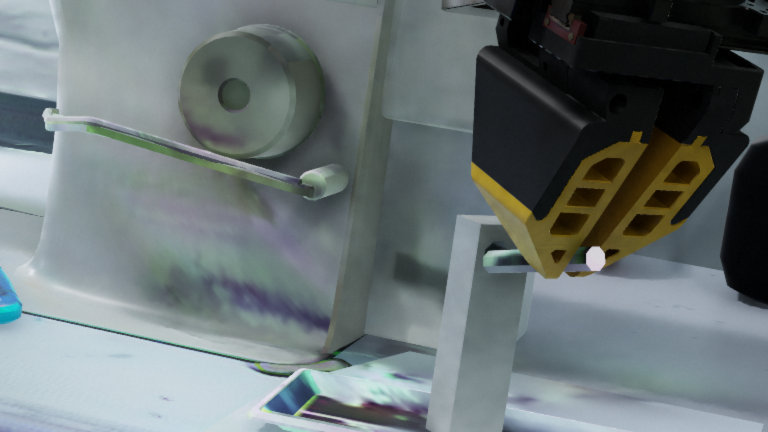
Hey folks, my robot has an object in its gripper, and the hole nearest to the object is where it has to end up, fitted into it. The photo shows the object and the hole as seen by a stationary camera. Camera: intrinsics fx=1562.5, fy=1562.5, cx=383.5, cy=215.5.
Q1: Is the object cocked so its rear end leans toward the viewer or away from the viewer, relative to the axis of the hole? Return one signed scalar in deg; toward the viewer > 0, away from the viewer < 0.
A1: 5
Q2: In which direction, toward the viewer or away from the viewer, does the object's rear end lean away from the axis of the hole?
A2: Toward
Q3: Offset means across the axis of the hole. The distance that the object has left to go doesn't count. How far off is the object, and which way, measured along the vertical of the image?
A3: 2.4 mm toward the bottom
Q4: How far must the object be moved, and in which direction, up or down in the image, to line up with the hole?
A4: 2.4 mm up
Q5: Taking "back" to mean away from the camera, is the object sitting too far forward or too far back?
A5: too far forward
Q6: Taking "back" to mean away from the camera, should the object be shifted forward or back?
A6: back
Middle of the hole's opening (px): (496, 256)
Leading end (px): (492, 261)
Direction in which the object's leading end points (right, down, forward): [-0.52, 0.04, 0.85]
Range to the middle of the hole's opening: 53.0 cm
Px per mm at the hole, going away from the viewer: 2.3
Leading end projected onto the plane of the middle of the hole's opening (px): (485, 259)
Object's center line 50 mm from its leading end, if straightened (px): (585, 300)
